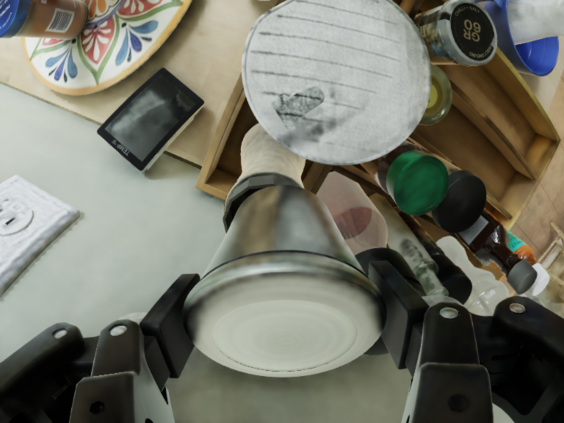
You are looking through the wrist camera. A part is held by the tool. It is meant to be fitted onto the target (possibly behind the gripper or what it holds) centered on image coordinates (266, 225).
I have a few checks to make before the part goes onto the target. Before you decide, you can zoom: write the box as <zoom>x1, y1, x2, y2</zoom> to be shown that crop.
<zoom>190, 140, 460, 410</zoom>
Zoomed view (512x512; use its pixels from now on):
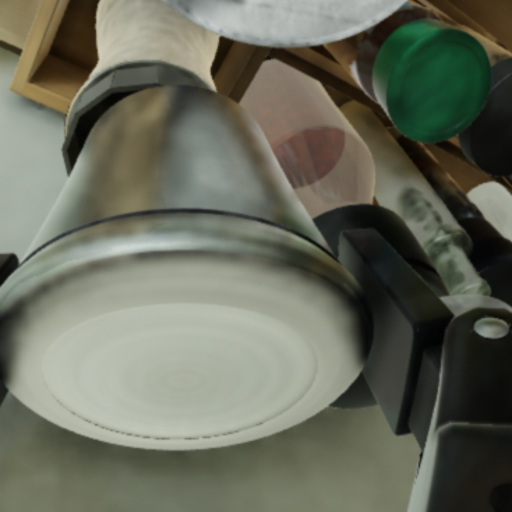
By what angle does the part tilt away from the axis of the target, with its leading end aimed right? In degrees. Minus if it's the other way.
0
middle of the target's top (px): [145, 161]
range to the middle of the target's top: 13.0 cm
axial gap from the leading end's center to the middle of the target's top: 3.4 mm
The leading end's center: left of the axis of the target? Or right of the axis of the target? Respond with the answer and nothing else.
right
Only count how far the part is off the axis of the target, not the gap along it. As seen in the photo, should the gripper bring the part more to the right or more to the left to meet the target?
It should bring it more to the left.
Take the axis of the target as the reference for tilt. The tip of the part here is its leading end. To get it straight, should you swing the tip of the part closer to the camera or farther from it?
farther
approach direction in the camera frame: [0.00, -0.46, 0.89]
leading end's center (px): [176, 169]
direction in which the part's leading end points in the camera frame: [-0.01, -0.53, 0.85]
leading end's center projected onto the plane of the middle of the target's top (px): [176, 162]
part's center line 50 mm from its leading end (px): [179, 332]
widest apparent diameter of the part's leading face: 187 px
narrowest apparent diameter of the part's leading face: 153 px
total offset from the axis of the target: 8.1 mm
